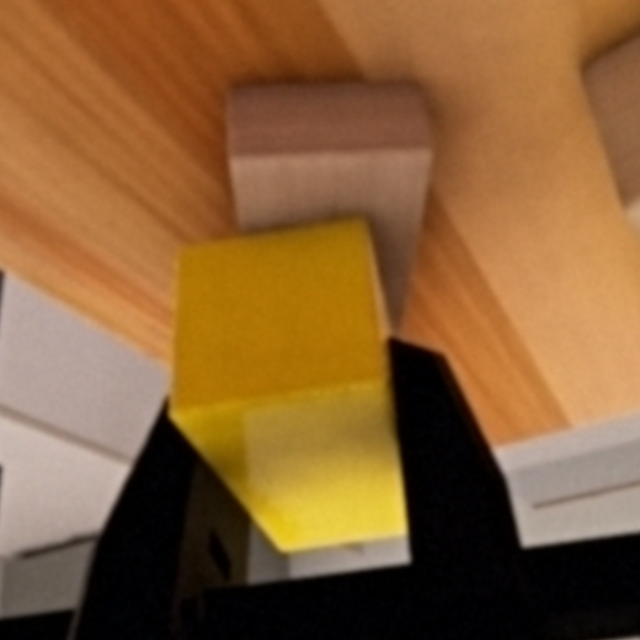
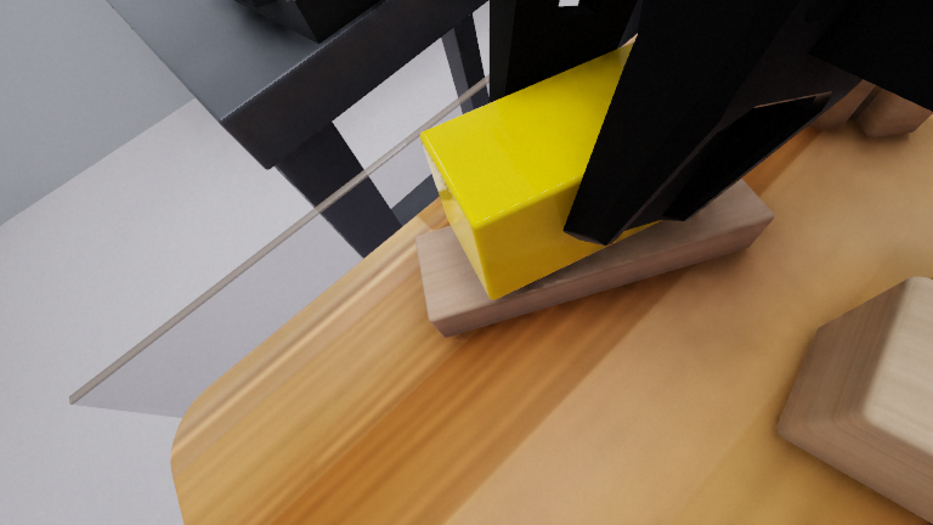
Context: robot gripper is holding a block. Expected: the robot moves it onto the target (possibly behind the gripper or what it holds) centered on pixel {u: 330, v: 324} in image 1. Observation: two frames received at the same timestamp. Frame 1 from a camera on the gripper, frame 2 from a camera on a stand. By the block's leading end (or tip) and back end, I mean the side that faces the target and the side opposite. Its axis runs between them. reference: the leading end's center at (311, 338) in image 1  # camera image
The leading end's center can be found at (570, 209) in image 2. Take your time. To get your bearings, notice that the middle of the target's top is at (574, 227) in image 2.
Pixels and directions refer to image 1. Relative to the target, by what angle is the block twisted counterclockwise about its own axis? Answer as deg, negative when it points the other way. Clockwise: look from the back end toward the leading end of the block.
11.2

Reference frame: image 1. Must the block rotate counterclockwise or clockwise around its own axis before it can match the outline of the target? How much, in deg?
clockwise, 11.2°

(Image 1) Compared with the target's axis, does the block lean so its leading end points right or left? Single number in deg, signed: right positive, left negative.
0.9

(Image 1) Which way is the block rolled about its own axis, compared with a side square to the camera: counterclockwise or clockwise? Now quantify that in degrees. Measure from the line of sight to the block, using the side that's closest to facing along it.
counterclockwise, 10.1°

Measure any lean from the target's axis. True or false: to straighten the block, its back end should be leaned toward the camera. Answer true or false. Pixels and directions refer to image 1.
false

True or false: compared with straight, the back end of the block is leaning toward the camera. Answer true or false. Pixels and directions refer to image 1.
true

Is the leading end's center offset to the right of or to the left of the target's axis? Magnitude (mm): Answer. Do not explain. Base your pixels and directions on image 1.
left, 4 mm

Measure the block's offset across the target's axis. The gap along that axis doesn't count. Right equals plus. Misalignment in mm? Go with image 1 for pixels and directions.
-4 mm

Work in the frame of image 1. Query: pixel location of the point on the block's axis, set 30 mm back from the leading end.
(321, 486)

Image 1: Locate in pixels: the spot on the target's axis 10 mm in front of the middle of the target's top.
(335, 370)

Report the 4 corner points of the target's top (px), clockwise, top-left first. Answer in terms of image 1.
(225, 159), (438, 151), (388, 415), (268, 424)

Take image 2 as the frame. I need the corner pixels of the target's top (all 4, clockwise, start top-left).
(412, 235), (710, 138), (780, 216), (427, 323)

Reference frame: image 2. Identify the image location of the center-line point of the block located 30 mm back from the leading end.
(583, 112)

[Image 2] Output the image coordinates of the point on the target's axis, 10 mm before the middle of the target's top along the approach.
(575, 204)

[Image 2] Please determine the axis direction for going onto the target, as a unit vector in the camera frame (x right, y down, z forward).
[0.23, 0.48, 0.85]

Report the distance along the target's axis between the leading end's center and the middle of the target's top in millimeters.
3 mm

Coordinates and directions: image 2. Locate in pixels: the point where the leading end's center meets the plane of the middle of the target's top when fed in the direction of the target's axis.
(570, 216)

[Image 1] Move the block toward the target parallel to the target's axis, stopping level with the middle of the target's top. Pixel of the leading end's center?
(310, 324)
